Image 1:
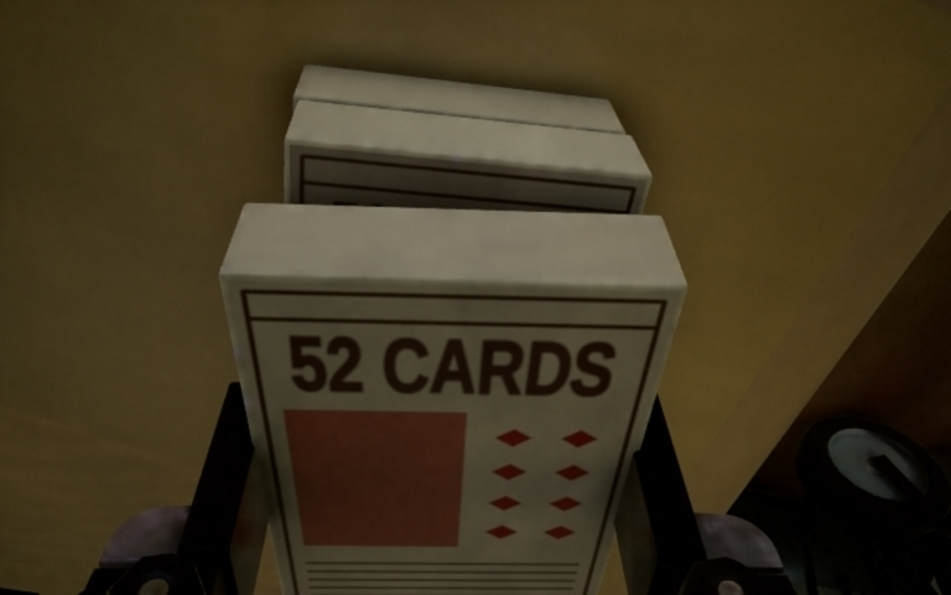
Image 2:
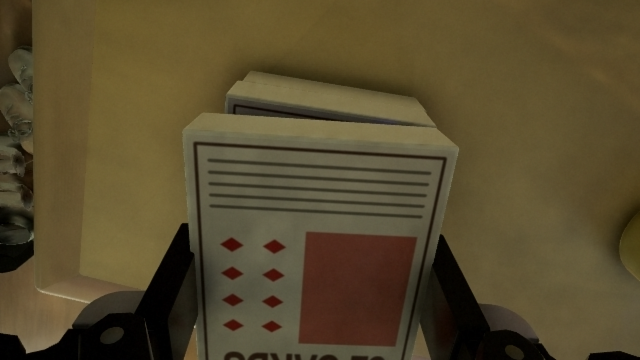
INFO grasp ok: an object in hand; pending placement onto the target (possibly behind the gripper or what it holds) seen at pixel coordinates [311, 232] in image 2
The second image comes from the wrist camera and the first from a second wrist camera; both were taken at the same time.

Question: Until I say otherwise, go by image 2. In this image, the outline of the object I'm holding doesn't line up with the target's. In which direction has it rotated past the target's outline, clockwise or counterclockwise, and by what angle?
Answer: Counterclockwise, 5°.

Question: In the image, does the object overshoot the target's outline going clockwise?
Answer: No.

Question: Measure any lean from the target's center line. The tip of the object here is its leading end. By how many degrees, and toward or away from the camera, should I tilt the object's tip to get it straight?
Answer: 5 degrees, toward the camera.
